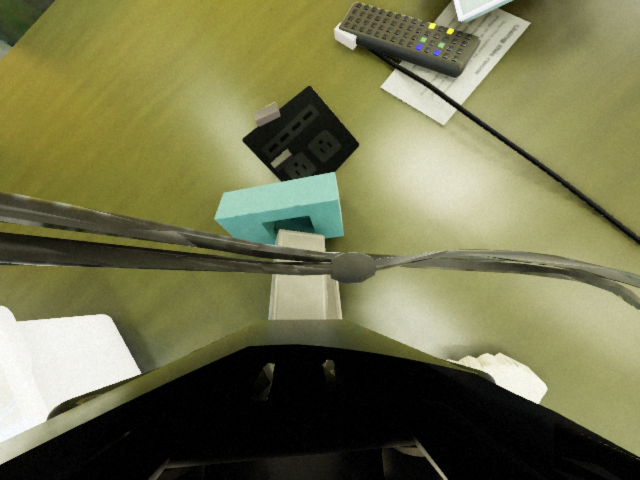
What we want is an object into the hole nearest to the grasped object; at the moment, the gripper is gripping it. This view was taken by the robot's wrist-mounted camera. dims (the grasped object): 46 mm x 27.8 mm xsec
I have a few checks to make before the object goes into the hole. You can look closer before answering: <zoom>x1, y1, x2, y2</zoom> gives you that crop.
<zoom>200, 180, 370, 350</zoom>
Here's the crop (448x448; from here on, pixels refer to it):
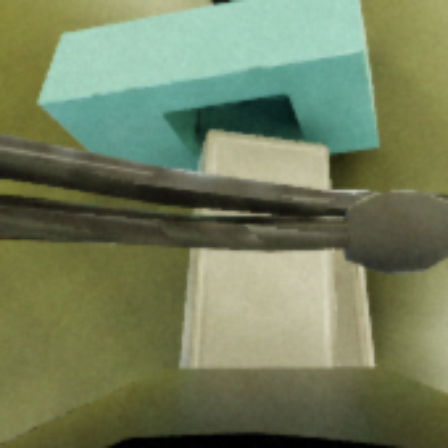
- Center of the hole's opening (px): (236, 127)
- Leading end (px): (261, 152)
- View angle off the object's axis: 63°
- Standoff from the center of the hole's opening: 6.9 mm
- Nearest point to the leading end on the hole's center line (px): (235, 142)
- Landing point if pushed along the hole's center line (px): (262, 138)
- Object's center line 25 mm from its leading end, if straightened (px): (260, 210)
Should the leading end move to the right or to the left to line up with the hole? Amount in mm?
10.2 mm left
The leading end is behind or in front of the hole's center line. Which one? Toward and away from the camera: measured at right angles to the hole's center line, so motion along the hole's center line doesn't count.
Behind
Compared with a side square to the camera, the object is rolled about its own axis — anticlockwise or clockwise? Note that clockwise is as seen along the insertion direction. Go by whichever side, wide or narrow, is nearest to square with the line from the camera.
Clockwise
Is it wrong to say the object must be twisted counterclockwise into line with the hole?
No
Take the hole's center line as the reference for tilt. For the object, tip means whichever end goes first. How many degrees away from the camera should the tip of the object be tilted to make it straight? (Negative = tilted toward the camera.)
6°
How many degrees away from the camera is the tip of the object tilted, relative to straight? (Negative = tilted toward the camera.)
-6°
